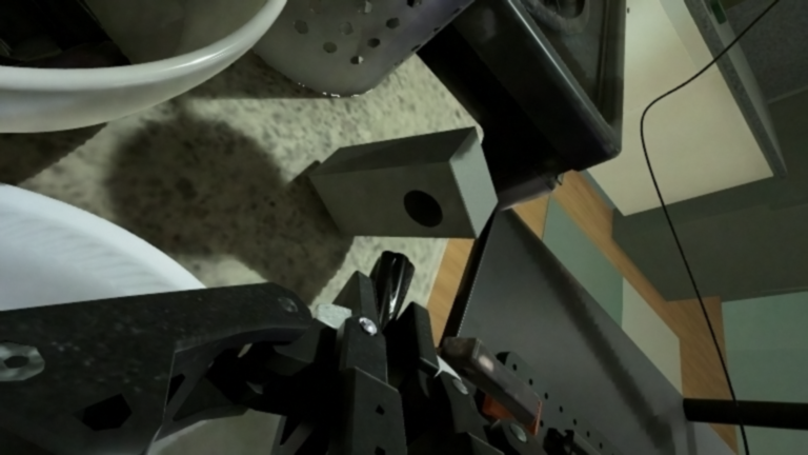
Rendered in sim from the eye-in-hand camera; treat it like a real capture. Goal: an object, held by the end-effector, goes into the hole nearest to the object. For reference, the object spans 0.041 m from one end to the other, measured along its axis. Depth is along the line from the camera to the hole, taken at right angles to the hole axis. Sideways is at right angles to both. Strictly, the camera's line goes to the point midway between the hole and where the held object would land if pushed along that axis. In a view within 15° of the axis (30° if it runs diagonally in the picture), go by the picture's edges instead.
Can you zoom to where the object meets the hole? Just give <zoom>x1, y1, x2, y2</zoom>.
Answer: <zoom>300, 150, 480, 330</zoom>
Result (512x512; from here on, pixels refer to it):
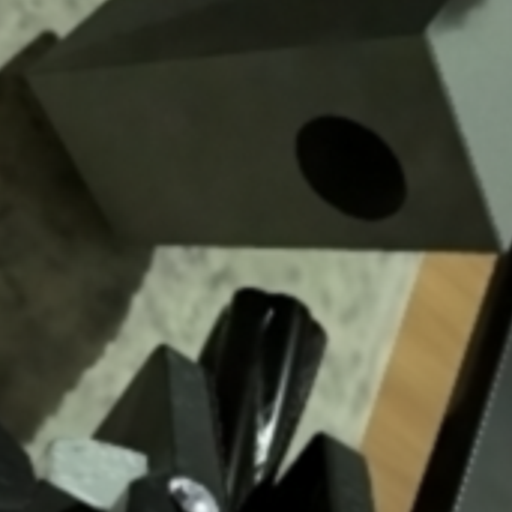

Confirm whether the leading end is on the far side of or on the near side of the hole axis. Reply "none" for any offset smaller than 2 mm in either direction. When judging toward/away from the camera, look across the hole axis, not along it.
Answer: far side

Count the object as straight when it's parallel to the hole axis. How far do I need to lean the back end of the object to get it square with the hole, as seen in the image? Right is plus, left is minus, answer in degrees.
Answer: -11°

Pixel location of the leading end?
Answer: [275, 321]

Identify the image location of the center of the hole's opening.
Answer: [350, 169]

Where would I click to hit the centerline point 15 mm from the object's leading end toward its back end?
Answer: [242, 406]

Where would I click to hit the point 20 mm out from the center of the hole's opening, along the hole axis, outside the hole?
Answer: [284, 258]

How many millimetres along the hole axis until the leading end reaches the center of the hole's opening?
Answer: 21 mm

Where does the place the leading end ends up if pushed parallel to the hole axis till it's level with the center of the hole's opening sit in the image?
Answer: [341, 229]

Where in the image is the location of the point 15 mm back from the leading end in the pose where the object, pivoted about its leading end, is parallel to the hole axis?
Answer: [221, 398]
